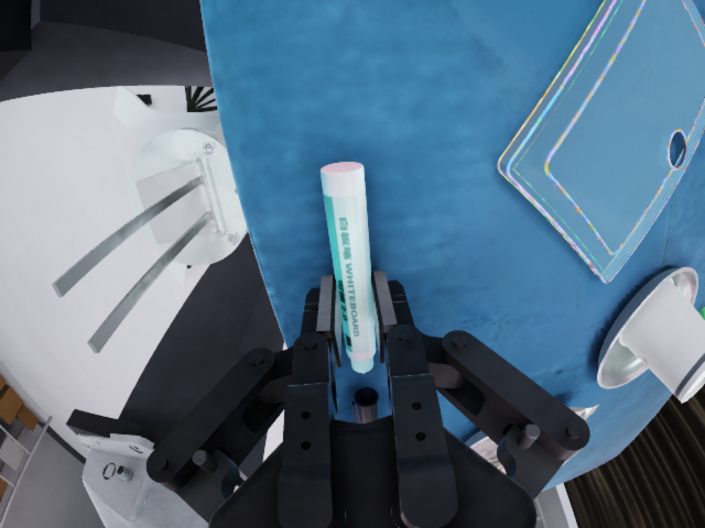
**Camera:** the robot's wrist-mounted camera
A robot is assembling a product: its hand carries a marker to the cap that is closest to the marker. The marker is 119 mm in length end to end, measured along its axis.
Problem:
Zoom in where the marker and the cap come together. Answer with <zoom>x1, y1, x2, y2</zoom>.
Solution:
<zoom>320, 300, 440, 420</zoom>
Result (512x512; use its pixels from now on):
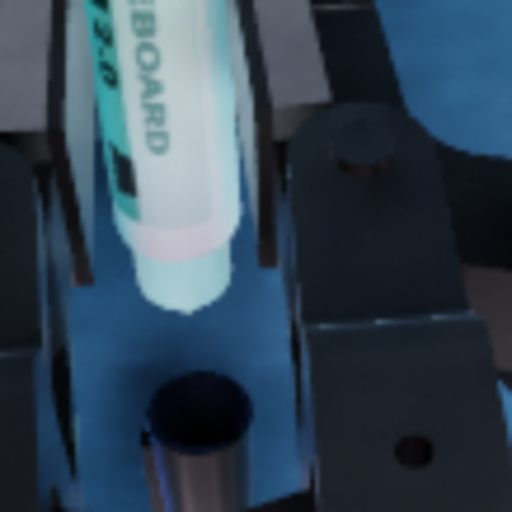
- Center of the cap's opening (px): (199, 411)
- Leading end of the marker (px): (187, 307)
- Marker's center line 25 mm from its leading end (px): (174, 189)
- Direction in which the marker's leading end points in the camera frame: [0.09, 0.83, 0.54]
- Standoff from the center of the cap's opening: 27.6 mm
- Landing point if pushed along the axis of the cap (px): (200, 420)
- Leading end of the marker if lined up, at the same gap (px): (186, 299)
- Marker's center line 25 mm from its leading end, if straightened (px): (173, 180)
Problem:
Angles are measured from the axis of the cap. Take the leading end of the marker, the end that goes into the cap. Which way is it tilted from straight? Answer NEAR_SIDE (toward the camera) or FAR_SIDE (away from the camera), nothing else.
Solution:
FAR_SIDE
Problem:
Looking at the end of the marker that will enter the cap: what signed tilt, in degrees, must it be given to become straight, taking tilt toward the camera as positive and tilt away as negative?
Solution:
3.4°
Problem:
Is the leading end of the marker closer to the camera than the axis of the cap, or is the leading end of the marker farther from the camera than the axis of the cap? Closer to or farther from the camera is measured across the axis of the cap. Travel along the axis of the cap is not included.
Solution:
Closer
